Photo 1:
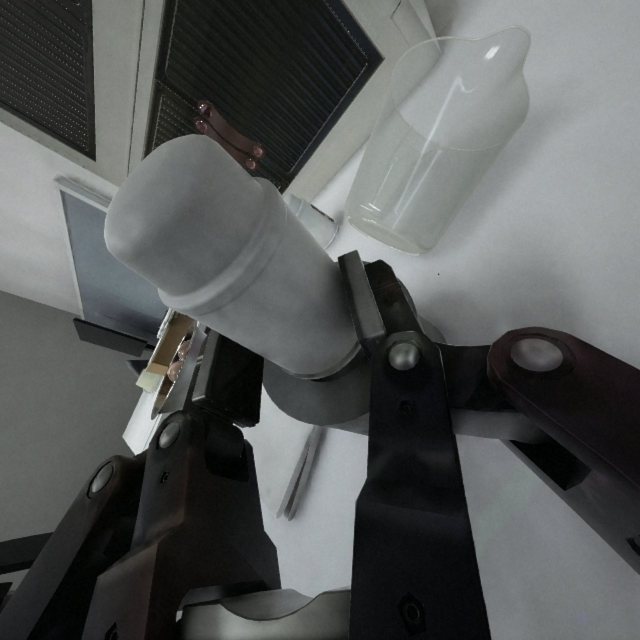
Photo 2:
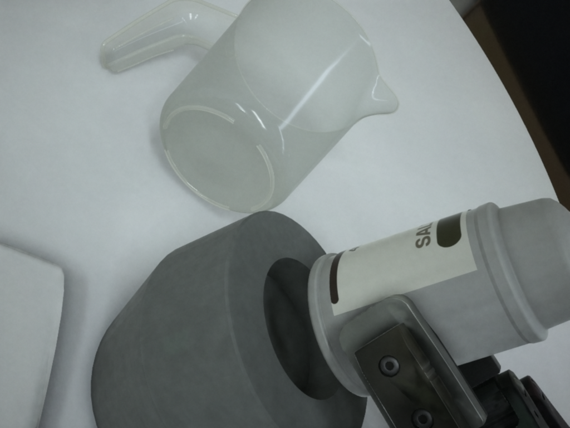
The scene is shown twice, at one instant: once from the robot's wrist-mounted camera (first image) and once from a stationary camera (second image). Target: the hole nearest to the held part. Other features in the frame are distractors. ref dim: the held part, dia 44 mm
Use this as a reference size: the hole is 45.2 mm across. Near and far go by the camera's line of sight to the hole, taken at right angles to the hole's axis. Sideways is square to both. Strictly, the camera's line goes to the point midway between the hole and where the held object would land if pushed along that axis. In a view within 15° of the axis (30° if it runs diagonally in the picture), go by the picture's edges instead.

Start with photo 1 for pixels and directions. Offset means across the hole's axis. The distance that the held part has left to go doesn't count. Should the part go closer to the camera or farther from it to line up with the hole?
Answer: Farther
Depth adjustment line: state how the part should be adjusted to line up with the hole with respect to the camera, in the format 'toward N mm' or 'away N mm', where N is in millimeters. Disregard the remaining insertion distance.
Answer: away 3.6 mm
